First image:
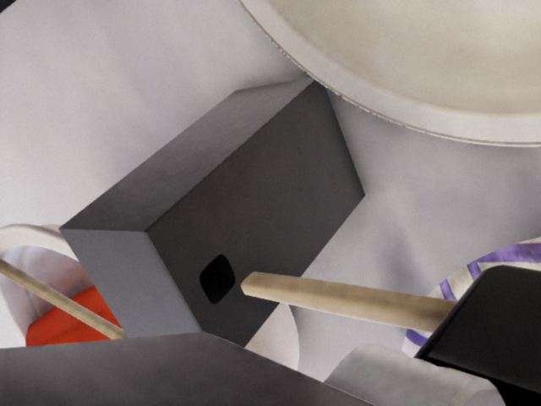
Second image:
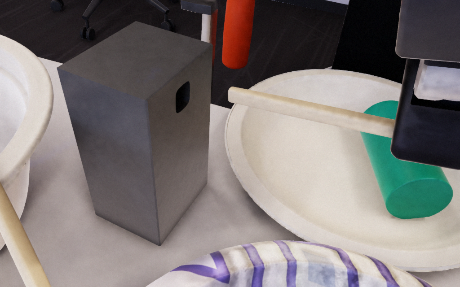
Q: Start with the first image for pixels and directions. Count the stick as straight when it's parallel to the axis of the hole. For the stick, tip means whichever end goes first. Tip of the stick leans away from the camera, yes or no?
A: Yes

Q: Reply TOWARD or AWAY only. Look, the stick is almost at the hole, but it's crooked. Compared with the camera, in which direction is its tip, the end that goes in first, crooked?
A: AWAY

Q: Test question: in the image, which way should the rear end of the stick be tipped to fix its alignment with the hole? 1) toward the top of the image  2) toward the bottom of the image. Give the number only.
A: 1

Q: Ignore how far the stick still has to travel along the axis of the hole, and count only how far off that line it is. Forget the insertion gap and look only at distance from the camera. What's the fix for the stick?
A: Move it away from the camera.

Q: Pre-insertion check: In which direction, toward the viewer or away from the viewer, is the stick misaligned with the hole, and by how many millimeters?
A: Toward the viewer, 6.5 mm

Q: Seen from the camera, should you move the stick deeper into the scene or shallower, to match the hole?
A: Deeper
